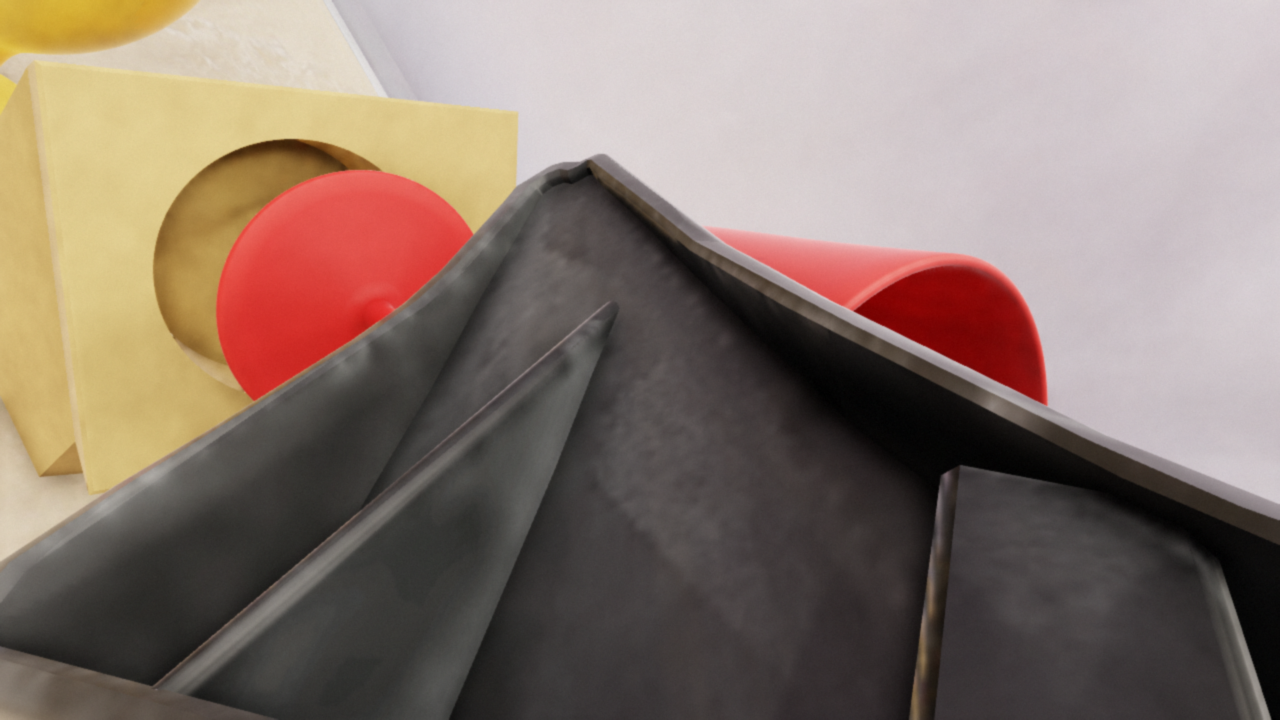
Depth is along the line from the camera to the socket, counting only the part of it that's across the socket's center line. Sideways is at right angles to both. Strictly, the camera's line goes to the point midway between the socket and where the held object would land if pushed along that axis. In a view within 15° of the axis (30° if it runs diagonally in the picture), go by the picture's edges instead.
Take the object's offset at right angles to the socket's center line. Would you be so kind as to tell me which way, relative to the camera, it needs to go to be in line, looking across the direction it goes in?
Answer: Toward the camera

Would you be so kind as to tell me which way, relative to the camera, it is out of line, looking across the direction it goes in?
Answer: Away from the camera
